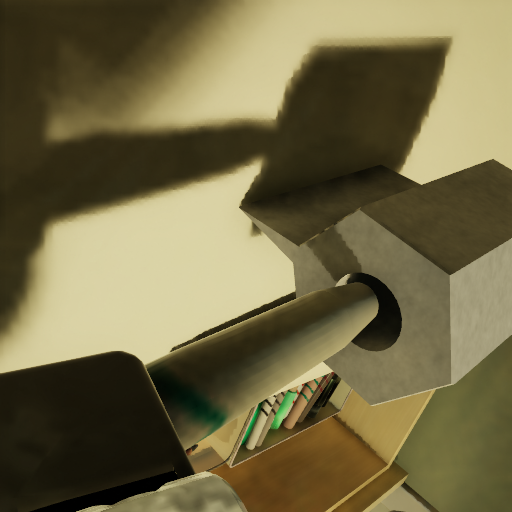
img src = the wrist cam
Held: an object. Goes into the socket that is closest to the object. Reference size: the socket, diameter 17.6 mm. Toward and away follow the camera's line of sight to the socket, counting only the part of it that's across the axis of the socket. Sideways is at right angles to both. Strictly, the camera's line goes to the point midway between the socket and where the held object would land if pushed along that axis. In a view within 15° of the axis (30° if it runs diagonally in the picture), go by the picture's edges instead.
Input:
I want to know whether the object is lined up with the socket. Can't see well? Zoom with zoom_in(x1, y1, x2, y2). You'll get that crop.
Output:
zoom_in(190, 160, 470, 440)
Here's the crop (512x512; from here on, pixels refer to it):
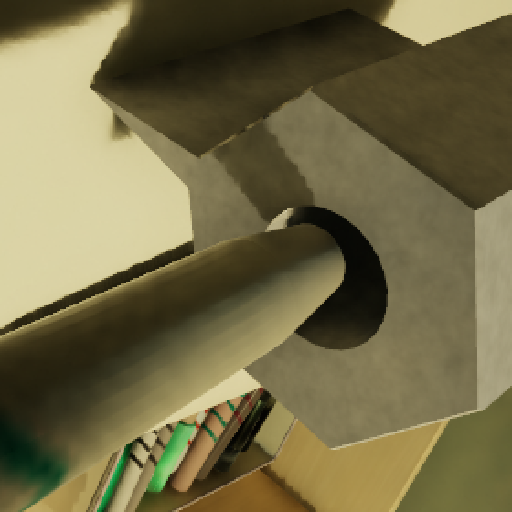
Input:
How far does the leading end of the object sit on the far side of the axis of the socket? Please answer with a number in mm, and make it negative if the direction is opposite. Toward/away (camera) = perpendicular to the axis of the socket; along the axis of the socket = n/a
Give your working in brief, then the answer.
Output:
Leading end at [314, 258], socket at [320, 278]
Gap along the axis ≈ 1.8 mm
Pushed straight in, it lands at [323, 253]
Its miss has a component of 15.7 px nearer to the camera
Scale that way ≈ 6.63 px/mm
Offset = 15.7 / 6.63 = 2.4 mm
Answer: -2.4
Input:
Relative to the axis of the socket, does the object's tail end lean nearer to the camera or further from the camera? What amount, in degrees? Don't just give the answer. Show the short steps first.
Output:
If it were straight, the object would be seen about 41° from end-on
It's seen about 41° from end-on
Its tail end leans 41 - 41 = 0°
Answer: 0°
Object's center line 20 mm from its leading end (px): [199, 320]
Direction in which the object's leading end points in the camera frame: [0.70, -0.26, 0.66]
